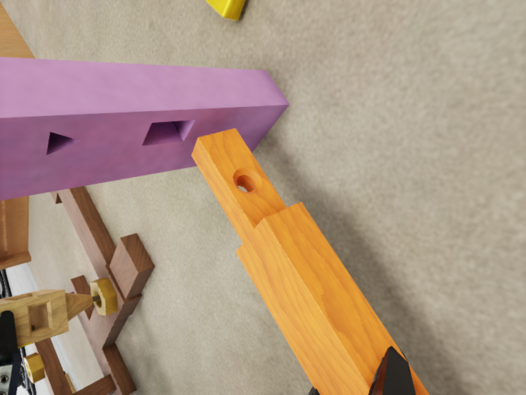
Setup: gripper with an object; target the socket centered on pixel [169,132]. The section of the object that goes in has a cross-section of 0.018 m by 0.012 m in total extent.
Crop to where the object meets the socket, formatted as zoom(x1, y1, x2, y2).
zoom(120, 80, 330, 290)
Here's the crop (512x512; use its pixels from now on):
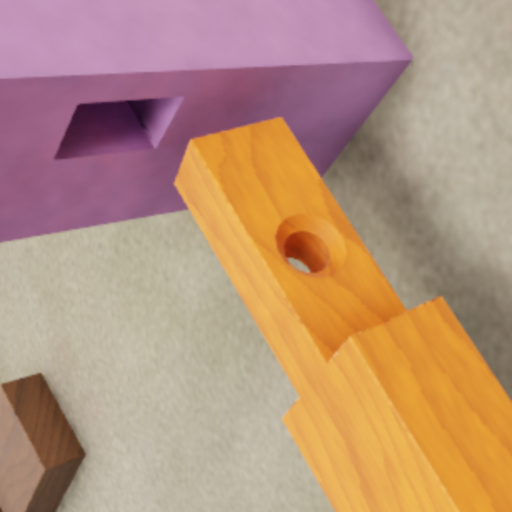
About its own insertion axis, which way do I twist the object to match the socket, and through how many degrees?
Clockwise, through 10 degrees.
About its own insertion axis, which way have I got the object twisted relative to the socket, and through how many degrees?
Counterclockwise, through 10 degrees.
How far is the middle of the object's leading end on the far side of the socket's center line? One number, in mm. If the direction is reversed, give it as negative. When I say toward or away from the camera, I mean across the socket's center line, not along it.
10.4
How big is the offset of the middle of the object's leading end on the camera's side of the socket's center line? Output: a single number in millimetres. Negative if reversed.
-10.4
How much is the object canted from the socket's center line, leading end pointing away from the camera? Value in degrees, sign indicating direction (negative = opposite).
0
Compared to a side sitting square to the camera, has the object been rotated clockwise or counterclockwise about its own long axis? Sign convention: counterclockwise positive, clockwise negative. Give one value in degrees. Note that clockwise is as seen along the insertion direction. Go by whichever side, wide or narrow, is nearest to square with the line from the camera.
-33
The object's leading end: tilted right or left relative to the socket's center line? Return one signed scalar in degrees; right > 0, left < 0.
-1
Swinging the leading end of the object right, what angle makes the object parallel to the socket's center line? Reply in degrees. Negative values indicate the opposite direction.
1
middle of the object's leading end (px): (227,149)
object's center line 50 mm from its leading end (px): (383,402)
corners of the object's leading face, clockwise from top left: (189,138), (282,115), (261,158), (172,183)
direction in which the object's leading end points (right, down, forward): [-0.52, -0.81, 0.27]
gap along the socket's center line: 7.1 mm
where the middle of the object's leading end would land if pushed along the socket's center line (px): (207,116)
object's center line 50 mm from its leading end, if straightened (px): (381,403)
